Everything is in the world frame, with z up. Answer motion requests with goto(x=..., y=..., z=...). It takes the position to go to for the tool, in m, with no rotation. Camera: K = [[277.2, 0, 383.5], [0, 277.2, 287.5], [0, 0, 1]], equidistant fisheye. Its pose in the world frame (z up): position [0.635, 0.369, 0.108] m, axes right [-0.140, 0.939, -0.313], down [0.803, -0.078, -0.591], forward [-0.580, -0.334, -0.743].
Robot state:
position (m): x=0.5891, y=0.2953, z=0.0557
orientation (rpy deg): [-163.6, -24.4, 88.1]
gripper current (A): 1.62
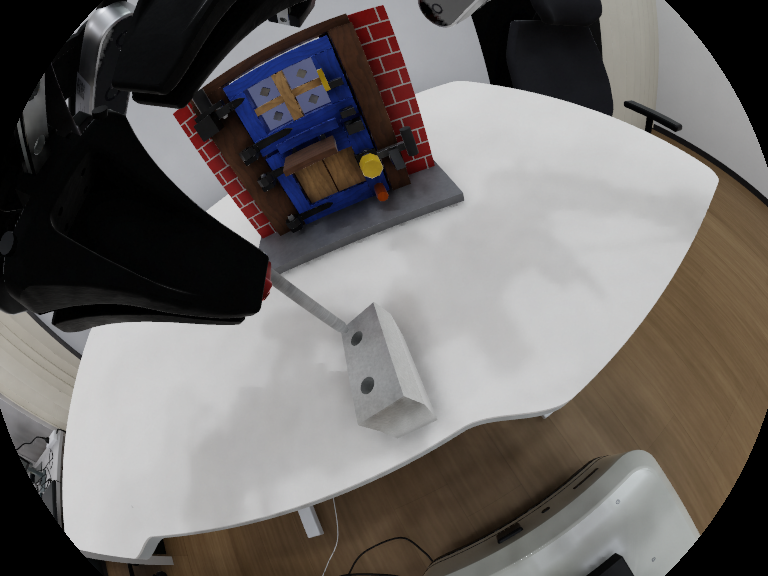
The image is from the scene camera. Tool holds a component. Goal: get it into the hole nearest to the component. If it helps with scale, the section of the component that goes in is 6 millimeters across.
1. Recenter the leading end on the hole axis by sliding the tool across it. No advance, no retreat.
goto(x=0.5907, y=0.2965, z=0.0562)

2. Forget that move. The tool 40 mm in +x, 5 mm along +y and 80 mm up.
goto(x=0.6291, y=0.3003, z=0.1357)
